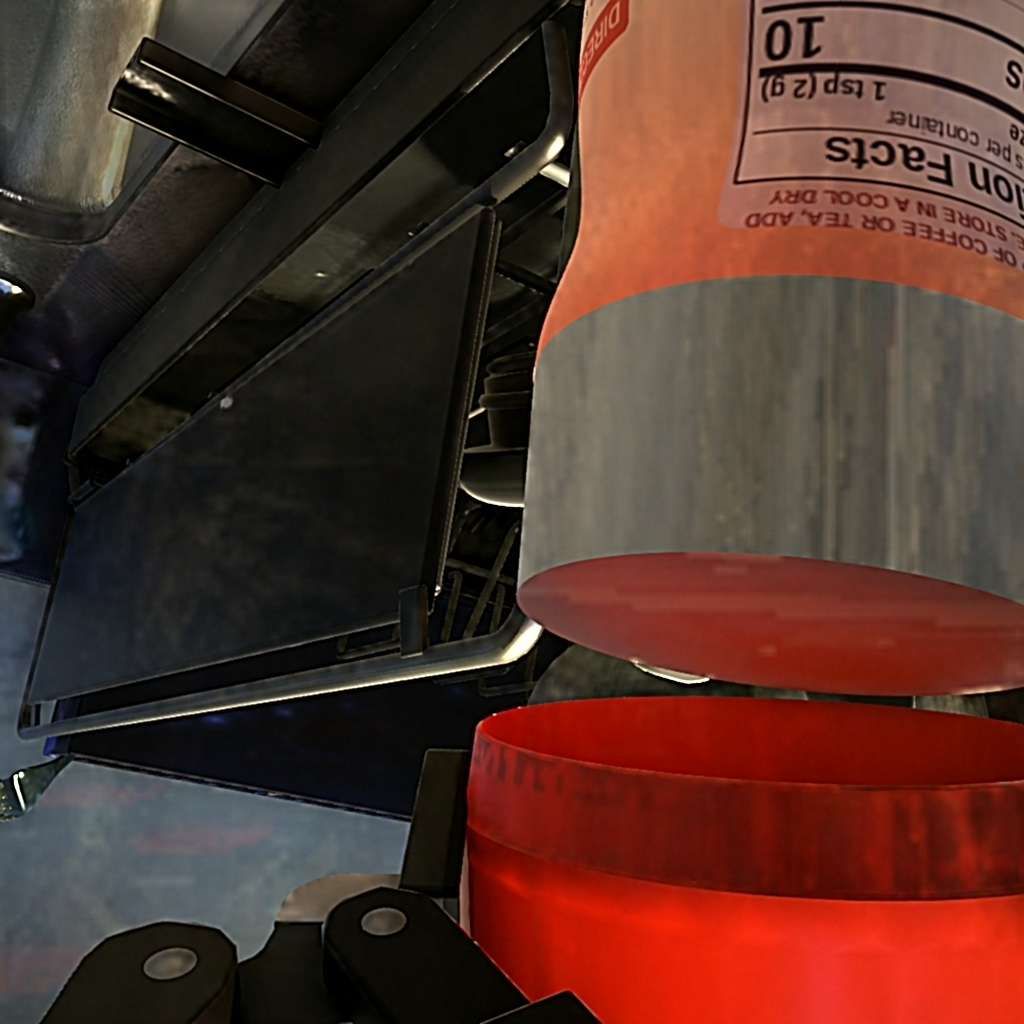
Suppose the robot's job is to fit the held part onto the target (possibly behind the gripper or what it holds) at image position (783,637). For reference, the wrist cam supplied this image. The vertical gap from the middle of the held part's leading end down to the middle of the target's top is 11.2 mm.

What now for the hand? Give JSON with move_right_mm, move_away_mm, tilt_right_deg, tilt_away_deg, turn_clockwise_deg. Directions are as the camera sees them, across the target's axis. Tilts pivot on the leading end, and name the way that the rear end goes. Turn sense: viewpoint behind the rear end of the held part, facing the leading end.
{"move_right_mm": 0.2, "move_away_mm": -0.6, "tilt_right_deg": -4, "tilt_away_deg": -17, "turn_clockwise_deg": 0}
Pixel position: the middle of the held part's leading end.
[774, 729]
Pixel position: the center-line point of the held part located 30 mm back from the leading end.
[772, 983]
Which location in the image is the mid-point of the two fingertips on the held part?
[742, 793]
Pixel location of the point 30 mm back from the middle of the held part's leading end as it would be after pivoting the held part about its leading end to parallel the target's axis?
[752, 995]
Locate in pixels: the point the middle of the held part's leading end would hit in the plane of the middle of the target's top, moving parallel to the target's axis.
[782, 638]
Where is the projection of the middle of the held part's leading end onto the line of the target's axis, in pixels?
[776, 729]
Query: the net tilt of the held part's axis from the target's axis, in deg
17.6°
